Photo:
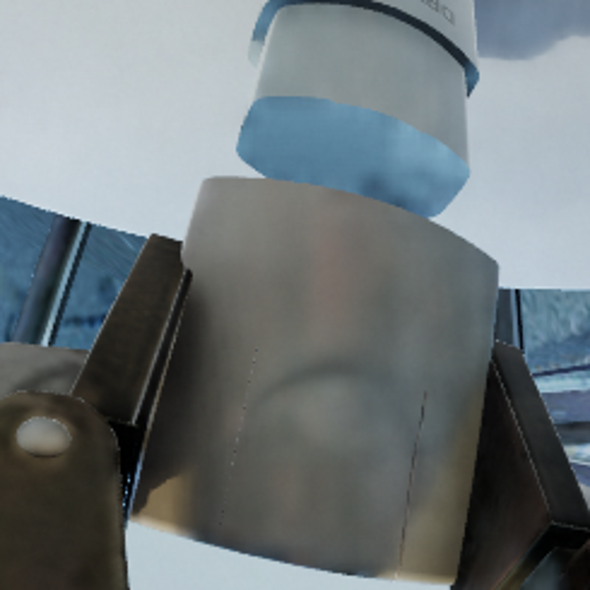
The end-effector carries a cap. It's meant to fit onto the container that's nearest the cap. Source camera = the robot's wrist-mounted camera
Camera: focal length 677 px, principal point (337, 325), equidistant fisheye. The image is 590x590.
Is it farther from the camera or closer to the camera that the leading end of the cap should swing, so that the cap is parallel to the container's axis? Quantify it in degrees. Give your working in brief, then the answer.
If it were straight, the cap would be seen about 53° from end-on
It's seen about 65° from end-on
Its back end leans 65 - 53 = 12° farther from the camera, so its leading end points closer to the camera
=> 12° farther
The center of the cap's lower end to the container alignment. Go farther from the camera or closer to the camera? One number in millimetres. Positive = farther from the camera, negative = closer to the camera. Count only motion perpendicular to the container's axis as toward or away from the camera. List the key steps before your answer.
Leading end at (344, 242), container at (352, 162)
Gap along the axis ≈ 20.9 mm
Pushed straight on, it lands at (355, 142)
Its miss has a component of 20.7 px closer to the camera
Scale that way ≈ 4.15 px/mm
Offset = 20.7 / 4.15 = 5.0 mm
=> 5.0
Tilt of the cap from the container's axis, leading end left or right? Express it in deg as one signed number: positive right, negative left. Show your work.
Leading end at (344, 242)
30 mm back along its center line: (303, 445)
If it were straight, that would be at (322, 437)
The difference has a component of 19.0 px left
At about 7.81 px/mm, that's 19.0 / 7.81 = 2.4 mm
Its back end leans asin(2.4 / 30) = 5° that way, so its leading end points right
=> 5
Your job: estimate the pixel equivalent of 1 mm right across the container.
5.9
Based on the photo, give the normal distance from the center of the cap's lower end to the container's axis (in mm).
5.0
